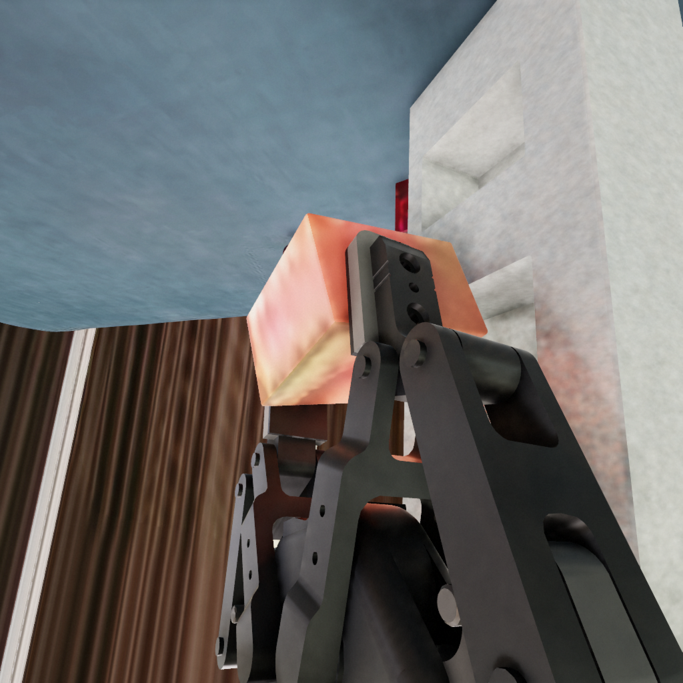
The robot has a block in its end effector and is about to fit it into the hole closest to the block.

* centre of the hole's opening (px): (467, 336)
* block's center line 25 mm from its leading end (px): (364, 326)
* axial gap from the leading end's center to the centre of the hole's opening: 13 mm
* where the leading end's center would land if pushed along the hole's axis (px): (446, 333)
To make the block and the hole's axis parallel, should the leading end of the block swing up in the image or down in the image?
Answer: down
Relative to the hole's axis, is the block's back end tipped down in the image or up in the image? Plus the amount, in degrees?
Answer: down, 6°
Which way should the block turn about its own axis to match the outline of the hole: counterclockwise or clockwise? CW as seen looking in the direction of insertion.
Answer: clockwise
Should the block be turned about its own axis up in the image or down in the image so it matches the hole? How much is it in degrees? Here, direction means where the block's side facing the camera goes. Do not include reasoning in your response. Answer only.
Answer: down, 17°
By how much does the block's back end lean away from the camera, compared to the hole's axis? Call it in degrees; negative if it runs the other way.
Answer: -9
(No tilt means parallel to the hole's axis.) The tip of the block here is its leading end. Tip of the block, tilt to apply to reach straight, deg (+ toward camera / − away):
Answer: 9°
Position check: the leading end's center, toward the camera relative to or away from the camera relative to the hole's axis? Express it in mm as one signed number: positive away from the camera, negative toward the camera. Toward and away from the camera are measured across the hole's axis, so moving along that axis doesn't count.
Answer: 13
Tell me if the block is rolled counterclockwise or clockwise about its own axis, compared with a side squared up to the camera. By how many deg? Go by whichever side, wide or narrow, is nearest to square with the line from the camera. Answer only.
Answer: counterclockwise, 32°
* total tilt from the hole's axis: 11°
